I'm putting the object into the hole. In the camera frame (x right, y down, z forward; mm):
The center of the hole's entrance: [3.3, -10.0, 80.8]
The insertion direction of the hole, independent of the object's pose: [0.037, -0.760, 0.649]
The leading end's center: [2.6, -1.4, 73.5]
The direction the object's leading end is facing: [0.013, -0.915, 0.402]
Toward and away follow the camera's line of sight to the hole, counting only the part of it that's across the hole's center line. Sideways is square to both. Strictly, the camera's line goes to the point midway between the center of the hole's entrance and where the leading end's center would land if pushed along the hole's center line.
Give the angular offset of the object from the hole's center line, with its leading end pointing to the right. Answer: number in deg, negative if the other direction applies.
-1
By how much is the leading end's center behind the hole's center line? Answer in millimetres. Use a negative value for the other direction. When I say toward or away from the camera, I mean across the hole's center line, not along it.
0.0
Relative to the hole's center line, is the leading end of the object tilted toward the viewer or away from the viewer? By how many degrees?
toward, 17°
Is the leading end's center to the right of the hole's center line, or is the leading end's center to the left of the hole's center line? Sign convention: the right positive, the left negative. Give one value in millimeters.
-0.3
